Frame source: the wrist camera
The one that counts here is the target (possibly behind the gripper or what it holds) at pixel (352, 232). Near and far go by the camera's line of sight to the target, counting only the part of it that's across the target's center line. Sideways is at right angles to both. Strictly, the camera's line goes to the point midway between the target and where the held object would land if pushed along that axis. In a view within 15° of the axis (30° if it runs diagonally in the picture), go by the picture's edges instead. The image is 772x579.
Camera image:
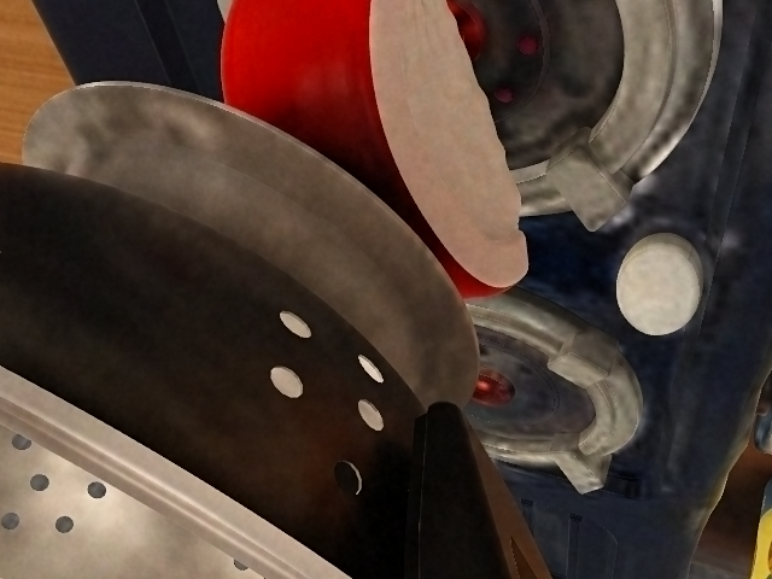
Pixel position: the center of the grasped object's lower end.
(246, 284)
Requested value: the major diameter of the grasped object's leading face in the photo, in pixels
518
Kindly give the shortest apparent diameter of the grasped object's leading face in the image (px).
247
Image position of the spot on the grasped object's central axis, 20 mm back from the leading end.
(158, 421)
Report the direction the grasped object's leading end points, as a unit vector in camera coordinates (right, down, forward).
[0.39, -0.75, 0.53]
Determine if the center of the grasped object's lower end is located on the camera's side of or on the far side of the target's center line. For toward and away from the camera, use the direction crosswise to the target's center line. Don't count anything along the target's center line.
Camera's side
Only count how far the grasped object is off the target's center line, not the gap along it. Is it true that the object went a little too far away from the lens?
No
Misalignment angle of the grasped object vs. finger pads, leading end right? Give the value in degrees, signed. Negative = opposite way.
+29
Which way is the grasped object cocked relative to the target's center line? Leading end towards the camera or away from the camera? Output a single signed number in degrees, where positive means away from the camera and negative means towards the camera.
-1
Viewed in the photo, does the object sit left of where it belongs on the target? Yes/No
Yes
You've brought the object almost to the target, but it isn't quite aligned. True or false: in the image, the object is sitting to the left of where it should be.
True
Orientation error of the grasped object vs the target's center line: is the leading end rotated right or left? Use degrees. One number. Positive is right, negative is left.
+1
